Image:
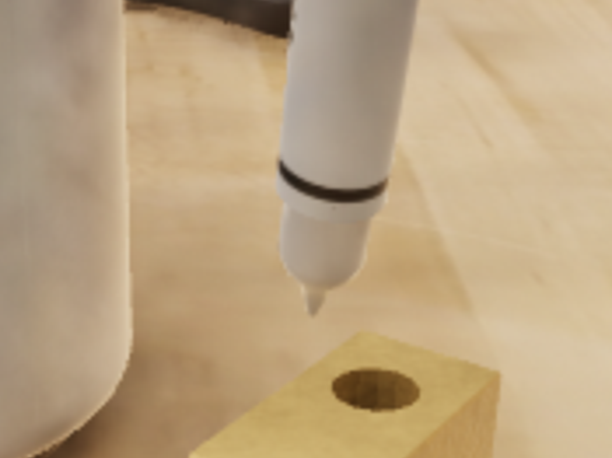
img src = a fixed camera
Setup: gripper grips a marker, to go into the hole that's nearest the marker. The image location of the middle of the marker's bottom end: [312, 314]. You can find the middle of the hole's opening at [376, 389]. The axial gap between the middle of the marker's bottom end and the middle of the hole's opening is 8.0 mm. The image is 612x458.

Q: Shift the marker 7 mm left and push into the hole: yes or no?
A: No. That move goes the wrong way. Tilt the marker's top 5° left and 13° away from the camera, pivoting on its bottom. Move the marker 7 mm right. Then slide it straight in.
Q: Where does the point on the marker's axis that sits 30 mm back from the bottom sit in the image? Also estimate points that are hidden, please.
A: [351, 42]
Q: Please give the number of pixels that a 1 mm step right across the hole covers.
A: 9.6
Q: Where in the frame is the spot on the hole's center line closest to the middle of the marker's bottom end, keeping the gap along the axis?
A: [380, 320]
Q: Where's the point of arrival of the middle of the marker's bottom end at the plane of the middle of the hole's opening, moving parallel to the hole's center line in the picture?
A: [309, 383]
